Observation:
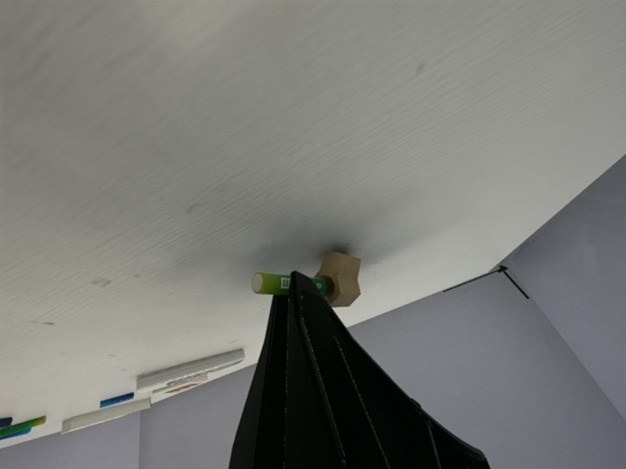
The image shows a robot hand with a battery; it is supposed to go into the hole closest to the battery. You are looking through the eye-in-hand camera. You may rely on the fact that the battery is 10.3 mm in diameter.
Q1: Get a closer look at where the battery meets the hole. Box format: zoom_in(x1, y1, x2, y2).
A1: zoom_in(260, 240, 360, 340)
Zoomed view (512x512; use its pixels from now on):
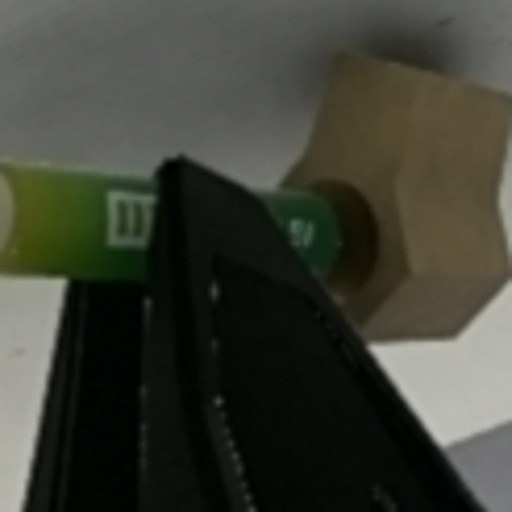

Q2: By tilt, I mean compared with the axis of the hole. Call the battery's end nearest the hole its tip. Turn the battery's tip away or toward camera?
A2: away

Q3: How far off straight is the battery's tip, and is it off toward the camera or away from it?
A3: 5°, toward the camera
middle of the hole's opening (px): (328, 240)
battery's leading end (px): (314, 239)
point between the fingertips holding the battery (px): (225, 229)
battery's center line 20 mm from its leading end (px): (186, 230)
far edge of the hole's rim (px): (280, 237)
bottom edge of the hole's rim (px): (325, 304)
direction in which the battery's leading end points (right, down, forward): [0.68, 0.20, 0.70]
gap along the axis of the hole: 3.4 mm
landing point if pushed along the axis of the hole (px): (331, 240)
